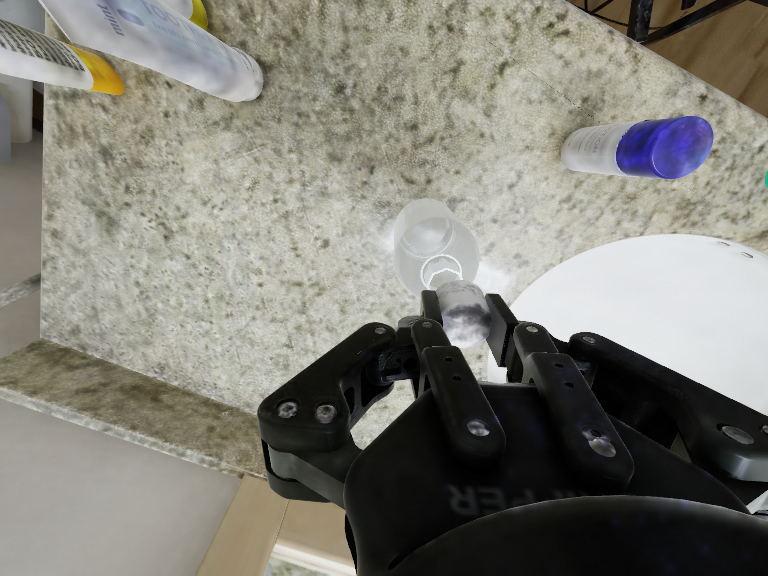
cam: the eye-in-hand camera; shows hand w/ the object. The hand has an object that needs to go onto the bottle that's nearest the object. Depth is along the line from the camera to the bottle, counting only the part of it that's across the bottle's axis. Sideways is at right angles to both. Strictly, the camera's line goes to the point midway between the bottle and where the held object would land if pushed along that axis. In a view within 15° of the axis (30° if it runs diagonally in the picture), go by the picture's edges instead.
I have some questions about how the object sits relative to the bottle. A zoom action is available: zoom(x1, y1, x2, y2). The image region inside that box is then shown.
zoom(390, 240, 500, 350)
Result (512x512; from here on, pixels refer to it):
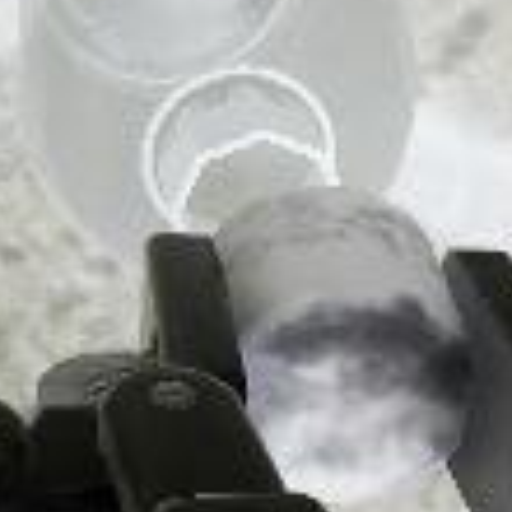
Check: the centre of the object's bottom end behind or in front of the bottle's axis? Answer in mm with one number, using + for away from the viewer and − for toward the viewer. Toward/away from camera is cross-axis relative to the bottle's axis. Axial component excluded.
2.7
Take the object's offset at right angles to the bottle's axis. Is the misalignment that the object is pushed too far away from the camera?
Yes
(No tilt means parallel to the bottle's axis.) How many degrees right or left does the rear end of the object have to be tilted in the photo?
4.9° right.
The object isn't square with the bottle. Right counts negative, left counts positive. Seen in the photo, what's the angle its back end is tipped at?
4.9°
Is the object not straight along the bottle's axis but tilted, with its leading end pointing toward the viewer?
Yes
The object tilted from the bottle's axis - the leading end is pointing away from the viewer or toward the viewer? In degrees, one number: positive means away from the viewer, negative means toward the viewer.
-8.8
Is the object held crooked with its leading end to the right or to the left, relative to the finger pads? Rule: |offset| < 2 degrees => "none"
none
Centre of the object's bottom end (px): (314, 291)
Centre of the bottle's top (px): (258, 214)
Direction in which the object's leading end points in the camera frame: [0.06, -0.53, 0.84]
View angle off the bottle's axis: 23.2 degrees
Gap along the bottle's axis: 20.5 mm
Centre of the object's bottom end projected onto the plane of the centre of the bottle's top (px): (287, 224)
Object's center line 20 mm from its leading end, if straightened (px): (346, 371)
